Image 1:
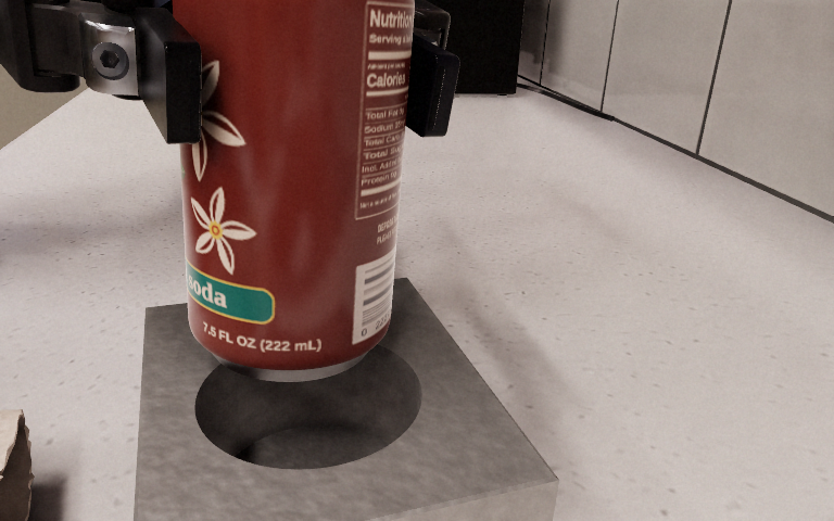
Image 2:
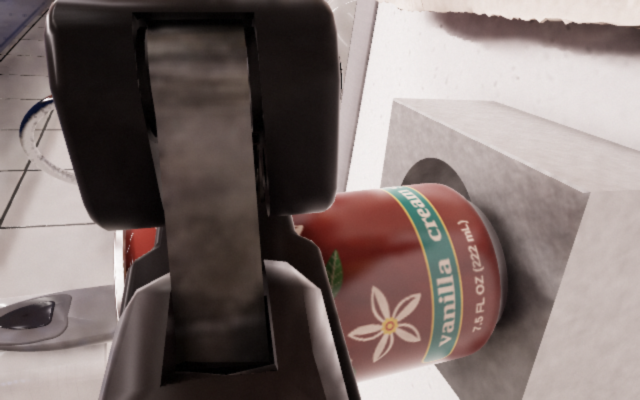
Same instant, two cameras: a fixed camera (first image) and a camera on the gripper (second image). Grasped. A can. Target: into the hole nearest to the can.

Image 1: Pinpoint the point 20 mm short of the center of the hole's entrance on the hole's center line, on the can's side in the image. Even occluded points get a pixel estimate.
(309, 326)
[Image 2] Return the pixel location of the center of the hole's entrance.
(430, 234)
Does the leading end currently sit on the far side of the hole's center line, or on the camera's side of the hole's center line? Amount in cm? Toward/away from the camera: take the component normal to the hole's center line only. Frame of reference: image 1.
2.4 cm to the far side
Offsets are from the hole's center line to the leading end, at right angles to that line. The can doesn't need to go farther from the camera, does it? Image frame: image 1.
No, it doesn't.
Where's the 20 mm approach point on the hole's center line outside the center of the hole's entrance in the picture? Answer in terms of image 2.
(382, 238)
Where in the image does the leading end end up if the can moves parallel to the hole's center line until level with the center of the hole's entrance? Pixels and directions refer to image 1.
(292, 345)
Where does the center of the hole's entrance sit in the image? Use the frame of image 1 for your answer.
(311, 391)
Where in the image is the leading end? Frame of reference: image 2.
(461, 264)
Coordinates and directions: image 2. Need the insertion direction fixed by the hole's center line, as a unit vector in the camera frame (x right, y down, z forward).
[0.95, -0.04, 0.31]
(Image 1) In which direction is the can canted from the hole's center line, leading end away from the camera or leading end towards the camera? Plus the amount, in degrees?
2 degrees towards
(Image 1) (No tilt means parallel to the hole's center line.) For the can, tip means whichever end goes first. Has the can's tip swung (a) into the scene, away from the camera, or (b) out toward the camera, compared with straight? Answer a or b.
b
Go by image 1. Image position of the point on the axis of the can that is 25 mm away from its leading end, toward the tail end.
(293, 262)
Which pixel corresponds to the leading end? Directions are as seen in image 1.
(292, 340)
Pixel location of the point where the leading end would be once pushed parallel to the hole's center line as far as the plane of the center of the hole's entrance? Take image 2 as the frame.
(466, 263)
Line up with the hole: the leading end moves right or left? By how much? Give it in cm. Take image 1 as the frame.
0.5 cm right
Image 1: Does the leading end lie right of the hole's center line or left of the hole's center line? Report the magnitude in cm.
0.5 cm left
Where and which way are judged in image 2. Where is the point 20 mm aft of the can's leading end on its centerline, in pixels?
(409, 273)
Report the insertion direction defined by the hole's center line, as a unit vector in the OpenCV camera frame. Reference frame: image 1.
[-0.04, 0.91, 0.41]
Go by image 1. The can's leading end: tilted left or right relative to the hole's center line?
Left
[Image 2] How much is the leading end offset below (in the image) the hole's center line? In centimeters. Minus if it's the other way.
1.2
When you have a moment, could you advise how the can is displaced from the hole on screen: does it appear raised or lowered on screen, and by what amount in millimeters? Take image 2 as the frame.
Lowered, 12 mm
